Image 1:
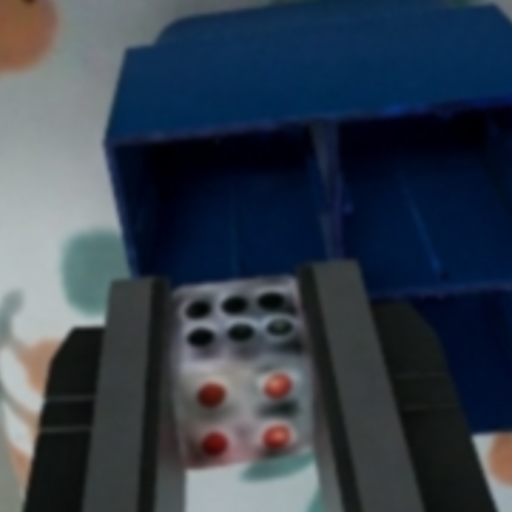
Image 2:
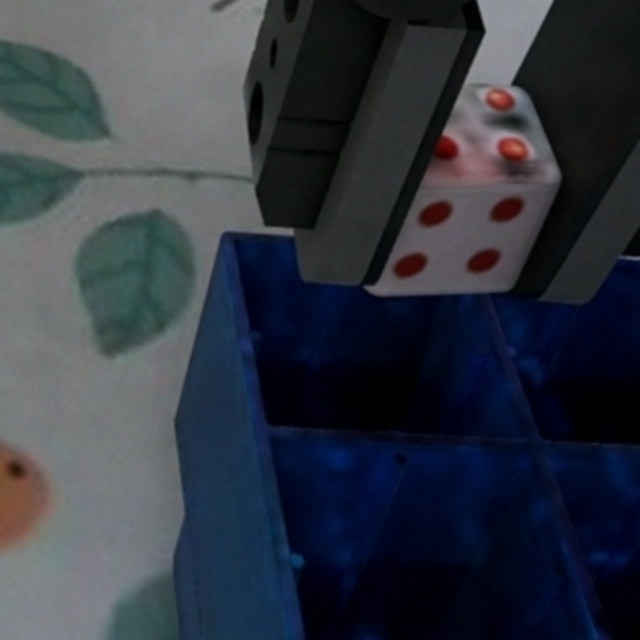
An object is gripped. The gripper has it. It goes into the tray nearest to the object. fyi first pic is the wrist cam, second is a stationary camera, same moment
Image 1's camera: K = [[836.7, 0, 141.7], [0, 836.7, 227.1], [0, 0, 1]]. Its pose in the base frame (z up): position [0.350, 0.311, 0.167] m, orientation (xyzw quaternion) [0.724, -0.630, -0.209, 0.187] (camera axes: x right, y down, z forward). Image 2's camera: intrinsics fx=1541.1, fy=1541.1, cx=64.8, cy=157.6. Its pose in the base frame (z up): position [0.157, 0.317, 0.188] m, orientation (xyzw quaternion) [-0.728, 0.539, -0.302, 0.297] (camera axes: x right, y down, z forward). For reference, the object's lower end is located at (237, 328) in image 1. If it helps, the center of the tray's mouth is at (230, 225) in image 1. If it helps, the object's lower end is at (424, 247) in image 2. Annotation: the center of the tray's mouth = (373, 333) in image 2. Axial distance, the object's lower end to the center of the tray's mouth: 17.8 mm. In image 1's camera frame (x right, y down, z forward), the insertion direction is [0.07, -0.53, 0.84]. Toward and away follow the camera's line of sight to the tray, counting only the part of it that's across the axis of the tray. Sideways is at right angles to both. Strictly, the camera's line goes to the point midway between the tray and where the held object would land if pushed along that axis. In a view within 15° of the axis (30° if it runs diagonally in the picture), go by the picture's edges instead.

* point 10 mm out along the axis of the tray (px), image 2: (396, 271)
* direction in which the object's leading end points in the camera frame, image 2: [-0.13, 0.75, 0.65]
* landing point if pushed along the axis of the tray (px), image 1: (234, 250)
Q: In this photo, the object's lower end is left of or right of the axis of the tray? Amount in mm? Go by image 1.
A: 0.3 mm right
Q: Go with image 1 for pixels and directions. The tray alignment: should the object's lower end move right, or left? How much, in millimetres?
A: 0.3 mm left
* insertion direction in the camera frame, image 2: [-0.12, 0.76, 0.64]
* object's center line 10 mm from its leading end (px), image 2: (451, 176)
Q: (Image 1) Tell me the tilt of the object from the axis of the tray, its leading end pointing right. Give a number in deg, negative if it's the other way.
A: 0
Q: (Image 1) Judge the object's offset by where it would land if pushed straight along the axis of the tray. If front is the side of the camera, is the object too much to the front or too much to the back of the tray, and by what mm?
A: Too much to the back, 4.5 mm.
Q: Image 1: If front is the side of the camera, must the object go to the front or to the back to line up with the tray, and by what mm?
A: To the front, 4.5 mm.
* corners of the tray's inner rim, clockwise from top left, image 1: (114, 147), (328, 122), (336, 296), (146, 312)
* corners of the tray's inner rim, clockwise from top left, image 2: (234, 238), (466, 253), (528, 439), (266, 425)
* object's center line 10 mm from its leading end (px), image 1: (240, 382)
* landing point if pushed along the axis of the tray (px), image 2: (381, 362)
